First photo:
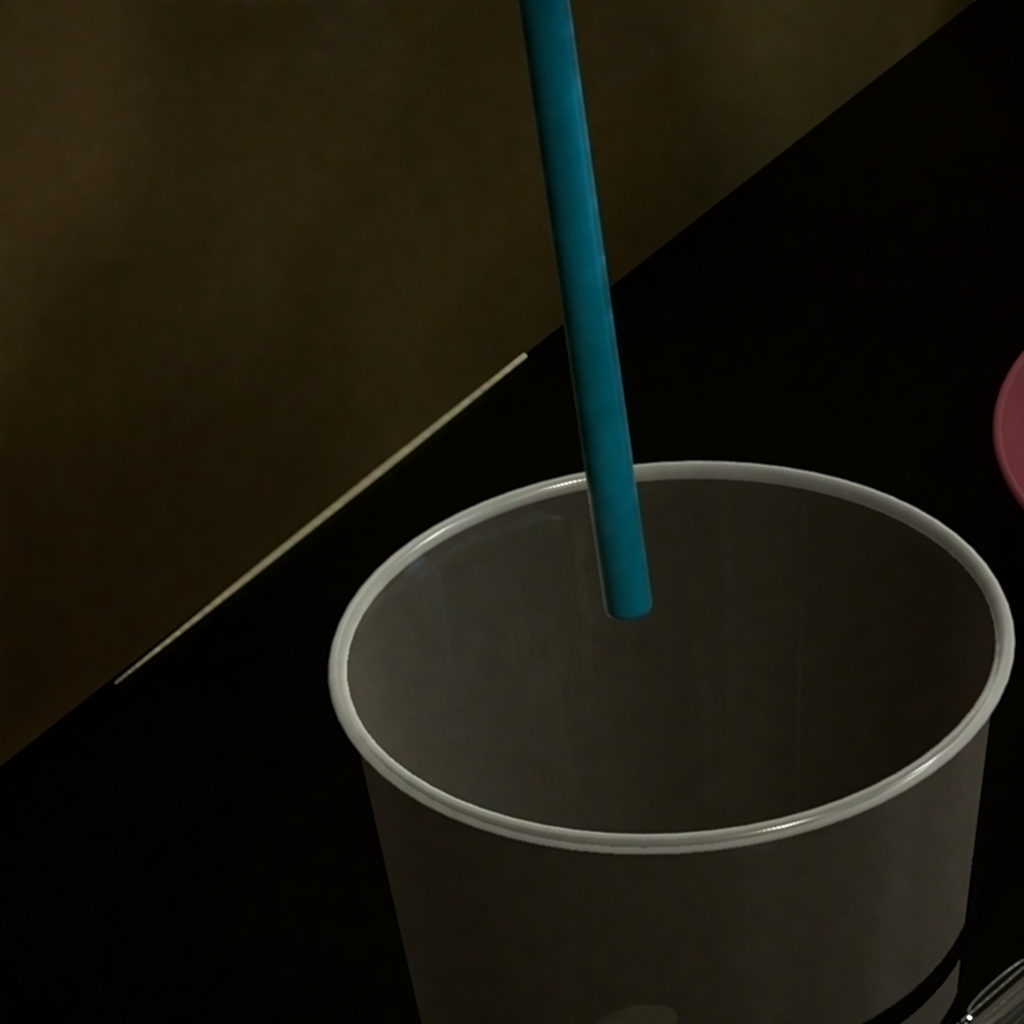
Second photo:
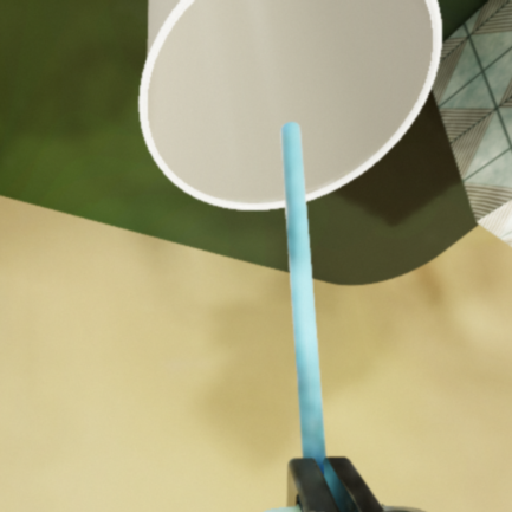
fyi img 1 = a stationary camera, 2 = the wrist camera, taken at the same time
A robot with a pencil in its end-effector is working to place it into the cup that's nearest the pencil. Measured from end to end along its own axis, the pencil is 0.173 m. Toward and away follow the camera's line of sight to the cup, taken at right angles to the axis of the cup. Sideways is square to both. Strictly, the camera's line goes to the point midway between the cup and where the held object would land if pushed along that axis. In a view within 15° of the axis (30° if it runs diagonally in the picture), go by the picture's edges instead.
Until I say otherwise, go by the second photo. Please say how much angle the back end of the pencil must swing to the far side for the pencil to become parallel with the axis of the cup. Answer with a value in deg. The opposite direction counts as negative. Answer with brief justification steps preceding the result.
If it were straight, the pencil would be seen about 43° from end-on
It's seen about 46° from end-on
Its back end leans 46 - 43 = 3° to the far side, so its leading end points to the near side
Answer: -3

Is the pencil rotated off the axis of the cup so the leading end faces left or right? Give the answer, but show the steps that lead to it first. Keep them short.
Leading end at (290, 128)
50 mm back along its center line: (299, 255)
If it were straight, that would be at (317, 247)
The difference has a component of 19.2 px left
At about 3.32 px/mm, that's 19.2 / 3.32 = 5.8 mm
Its back end leans asin(5.8 / 50) = 7° that way, so its leading end points right
Answer: right

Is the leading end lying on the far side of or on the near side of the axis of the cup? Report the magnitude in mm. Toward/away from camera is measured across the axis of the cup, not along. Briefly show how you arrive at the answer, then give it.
The second photo: leading end at (290, 128), cup at (286, 103)
The first photo: leading end at (629, 612), cup at (669, 636)
Let g be the gap along the axis, d the offset away from the second photo's camera, and s the offset to the right in the second photo
s ≈ -0.6 mm
In the second photo it looks 7.4 mm out along the axis: 0.66 g + 0.75 d = 7.4
In the first photo it looks 3.8 mm out along the axis: 0.84 g - 0.13 d - 0.54 s = 3.8
Solving: g = 5.0 mm, d = 5.5 mm
Answer: far side, 5.5 mm
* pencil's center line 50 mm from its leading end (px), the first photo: (583, 289)
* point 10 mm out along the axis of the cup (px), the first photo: (665, 577)
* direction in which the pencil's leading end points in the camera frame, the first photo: [0.14, 0.89, 0.43]
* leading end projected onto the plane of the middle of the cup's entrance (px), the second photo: (287, 117)
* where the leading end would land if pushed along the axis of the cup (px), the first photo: (631, 641)

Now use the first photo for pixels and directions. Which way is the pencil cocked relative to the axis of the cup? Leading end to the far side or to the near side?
near side
